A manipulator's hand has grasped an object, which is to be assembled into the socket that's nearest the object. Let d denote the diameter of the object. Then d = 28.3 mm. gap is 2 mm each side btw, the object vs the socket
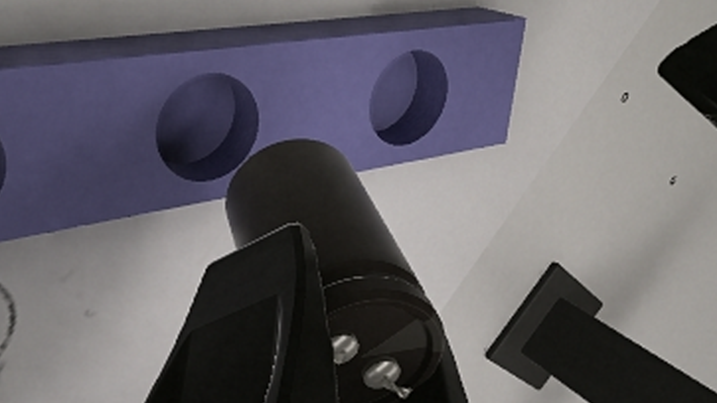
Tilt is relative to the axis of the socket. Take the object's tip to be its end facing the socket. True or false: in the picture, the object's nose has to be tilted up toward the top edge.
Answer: False

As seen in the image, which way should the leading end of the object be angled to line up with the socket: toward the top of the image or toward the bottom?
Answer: bottom

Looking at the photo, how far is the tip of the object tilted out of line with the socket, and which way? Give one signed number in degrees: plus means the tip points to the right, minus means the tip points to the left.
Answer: 16.8°

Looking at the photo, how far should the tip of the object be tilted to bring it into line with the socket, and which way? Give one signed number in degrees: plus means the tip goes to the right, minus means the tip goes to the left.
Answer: -16.8°

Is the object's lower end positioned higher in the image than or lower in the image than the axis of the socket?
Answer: higher

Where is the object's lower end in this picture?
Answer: (290, 194)

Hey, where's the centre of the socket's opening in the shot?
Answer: (209, 128)

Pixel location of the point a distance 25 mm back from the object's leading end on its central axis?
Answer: (321, 268)

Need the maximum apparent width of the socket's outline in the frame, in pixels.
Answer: 113

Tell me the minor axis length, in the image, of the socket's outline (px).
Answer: 98

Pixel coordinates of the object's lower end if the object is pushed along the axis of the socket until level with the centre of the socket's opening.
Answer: (178, 113)
